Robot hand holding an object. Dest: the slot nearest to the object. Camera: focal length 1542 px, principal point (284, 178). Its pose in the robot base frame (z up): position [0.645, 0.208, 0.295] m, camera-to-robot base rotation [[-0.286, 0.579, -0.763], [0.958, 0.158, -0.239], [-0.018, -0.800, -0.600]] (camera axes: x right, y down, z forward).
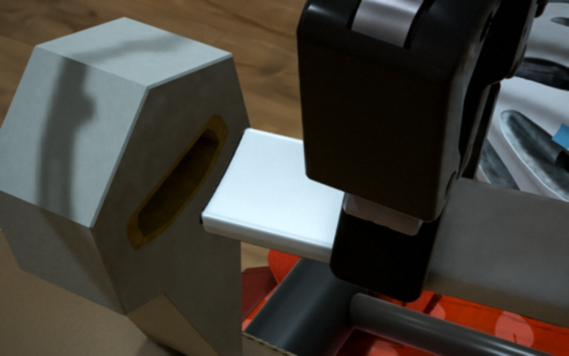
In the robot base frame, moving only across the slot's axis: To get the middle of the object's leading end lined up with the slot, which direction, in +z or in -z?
-z
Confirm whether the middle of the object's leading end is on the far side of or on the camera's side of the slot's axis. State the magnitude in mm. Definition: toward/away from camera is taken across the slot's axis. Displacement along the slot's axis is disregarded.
20.7 mm to the camera's side
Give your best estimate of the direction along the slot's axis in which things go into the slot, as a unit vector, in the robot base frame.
[-0.28, -0.96, 0.00]
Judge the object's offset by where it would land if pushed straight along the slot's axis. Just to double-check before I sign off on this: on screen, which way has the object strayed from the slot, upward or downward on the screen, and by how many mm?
Upward, 5.3 mm
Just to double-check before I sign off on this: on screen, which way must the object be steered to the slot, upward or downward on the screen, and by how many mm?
Downward, 5.3 mm
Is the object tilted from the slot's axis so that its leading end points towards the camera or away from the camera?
Towards
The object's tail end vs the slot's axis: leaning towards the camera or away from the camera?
Away
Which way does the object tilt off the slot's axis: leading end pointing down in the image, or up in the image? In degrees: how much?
7° down
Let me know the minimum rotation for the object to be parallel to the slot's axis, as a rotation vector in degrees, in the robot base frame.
[2, 0, -11]
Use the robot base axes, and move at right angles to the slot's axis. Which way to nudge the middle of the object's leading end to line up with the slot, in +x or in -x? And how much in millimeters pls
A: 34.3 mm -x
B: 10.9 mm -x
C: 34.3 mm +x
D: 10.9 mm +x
B
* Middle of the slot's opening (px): (180, 184)
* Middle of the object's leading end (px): (223, 178)
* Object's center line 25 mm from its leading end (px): (322, 202)
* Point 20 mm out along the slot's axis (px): (244, 210)
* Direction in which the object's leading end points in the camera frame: [-0.93, -0.23, 0.29]
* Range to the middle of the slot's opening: 39.7 cm
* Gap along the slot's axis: 22.4 mm
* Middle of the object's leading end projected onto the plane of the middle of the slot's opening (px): (148, 149)
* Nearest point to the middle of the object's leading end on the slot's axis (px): (252, 213)
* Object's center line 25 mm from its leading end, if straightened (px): (312, 212)
